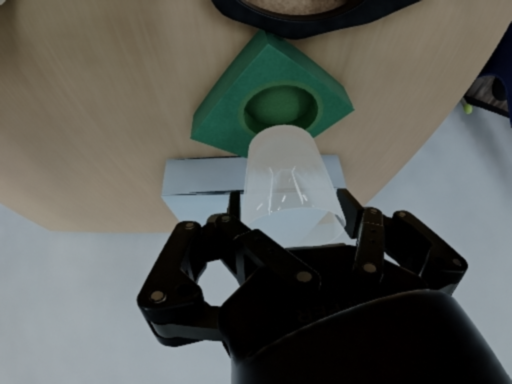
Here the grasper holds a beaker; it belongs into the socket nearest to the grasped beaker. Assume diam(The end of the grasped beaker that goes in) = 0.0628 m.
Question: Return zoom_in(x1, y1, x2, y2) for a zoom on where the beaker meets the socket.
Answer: zoom_in(180, 10, 470, 300)
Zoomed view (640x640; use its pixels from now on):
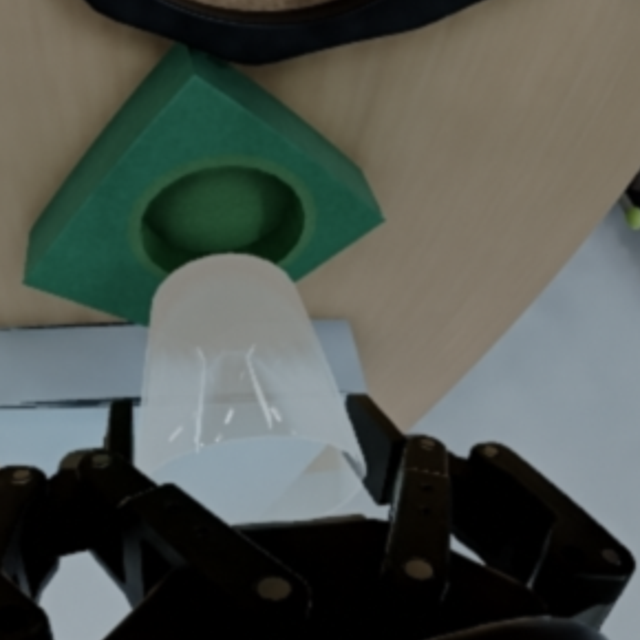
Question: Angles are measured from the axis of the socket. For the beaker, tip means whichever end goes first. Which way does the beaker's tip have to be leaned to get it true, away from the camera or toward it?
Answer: Toward
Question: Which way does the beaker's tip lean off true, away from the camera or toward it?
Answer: Away
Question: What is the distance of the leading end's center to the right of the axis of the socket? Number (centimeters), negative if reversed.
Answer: -0.5
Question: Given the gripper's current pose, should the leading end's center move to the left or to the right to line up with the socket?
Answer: Right
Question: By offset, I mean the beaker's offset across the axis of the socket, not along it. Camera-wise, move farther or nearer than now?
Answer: Nearer
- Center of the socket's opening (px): (223, 230)
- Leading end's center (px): (225, 311)
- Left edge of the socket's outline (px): (141, 245)
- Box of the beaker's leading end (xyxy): [150, 252, 298, 359]
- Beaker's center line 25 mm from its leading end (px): (232, 359)
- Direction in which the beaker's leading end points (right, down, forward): [-0.03, -0.82, 0.58]
